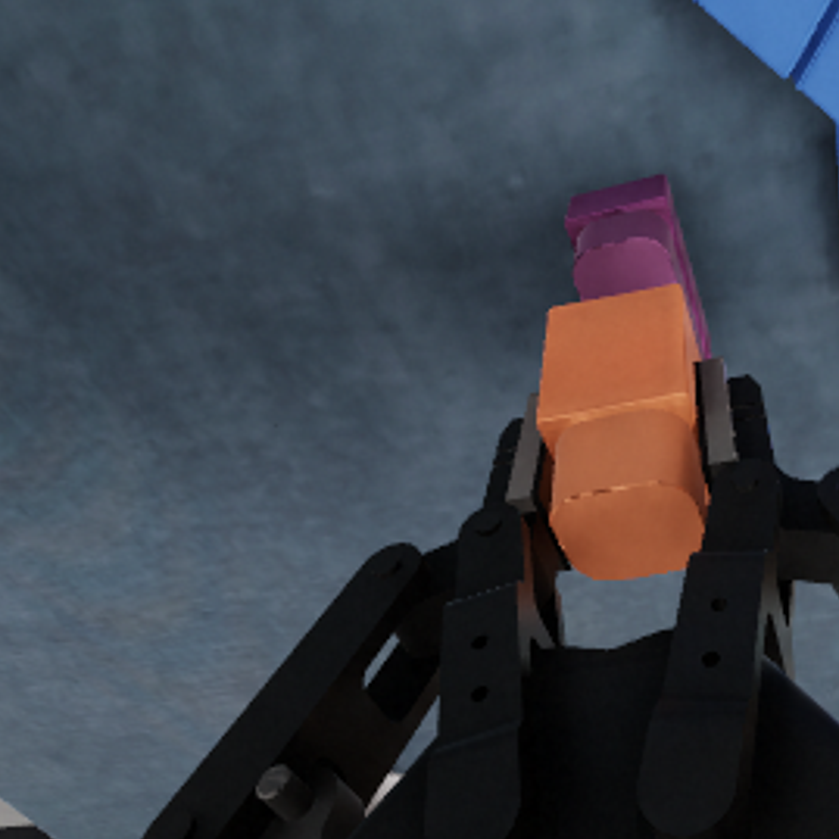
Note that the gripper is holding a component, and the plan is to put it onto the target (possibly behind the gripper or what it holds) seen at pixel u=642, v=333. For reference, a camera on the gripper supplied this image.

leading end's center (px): (647, 393)
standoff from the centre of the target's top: 38.0 mm
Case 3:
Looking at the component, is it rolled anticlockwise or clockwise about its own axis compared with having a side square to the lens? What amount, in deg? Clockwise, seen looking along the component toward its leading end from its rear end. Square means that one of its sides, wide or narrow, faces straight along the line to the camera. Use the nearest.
anticlockwise, 13°
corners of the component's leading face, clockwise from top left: (547, 308), (680, 280), (728, 463), (621, 483)
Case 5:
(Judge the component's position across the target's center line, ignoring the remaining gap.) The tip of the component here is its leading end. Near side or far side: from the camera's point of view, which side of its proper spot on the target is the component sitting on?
Near side
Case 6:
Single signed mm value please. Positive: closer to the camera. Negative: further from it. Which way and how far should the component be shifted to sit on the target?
-5.6
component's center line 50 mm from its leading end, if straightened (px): (643, 536)
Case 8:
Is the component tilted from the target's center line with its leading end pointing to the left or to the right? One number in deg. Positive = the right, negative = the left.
-2
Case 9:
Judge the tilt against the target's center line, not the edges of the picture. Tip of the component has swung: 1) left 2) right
1
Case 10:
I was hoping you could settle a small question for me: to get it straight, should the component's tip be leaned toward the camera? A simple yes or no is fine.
No
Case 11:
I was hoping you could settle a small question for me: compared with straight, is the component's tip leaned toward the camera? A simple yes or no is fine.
Yes
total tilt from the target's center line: 7°
